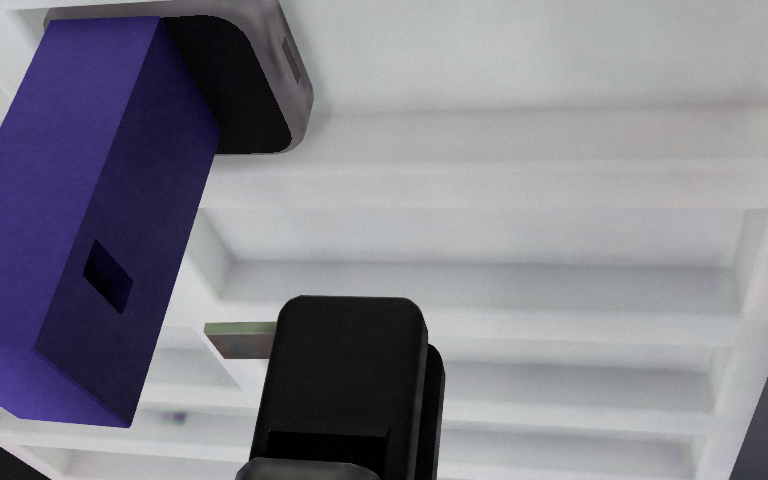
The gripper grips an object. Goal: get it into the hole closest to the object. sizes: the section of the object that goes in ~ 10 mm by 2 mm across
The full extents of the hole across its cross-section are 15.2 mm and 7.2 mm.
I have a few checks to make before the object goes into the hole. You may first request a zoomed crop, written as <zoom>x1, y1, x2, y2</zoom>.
<zoom>0, 60, 420, 480</zoom>
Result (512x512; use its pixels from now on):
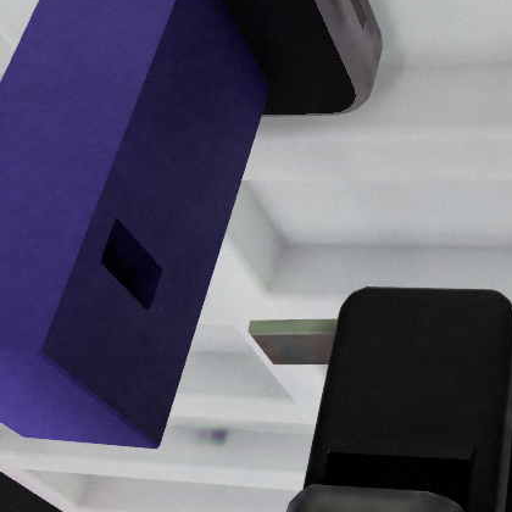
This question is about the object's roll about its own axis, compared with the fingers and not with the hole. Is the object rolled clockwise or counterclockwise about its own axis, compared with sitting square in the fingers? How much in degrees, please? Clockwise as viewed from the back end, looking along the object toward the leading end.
counterclockwise, 1°
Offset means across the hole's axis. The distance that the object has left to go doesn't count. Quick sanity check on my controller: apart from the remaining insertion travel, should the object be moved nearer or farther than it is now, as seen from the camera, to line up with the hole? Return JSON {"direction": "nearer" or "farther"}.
{"direction": "farther"}
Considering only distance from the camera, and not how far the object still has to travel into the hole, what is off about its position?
It is too close to the camera
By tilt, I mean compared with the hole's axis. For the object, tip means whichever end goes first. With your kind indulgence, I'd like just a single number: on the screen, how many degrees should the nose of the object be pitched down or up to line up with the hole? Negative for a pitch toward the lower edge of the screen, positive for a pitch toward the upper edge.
+4°
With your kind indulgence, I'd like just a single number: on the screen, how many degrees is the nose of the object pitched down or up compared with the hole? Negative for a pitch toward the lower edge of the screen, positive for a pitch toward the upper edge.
-4°
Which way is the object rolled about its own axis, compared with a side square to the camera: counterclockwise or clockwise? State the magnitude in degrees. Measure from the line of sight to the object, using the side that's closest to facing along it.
clockwise, 25°
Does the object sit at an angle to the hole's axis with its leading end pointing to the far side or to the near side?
near side
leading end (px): [261, 343]
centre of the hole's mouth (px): [133, 265]
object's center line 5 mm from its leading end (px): [297, 343]
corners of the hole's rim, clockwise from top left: [116, 217], [163, 269], [148, 311], [99, 261]
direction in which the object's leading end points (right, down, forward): [-0.99, 0.03, 0.16]
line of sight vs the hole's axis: 59°
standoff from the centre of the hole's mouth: 23.9 mm
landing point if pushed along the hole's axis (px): [101, 333]
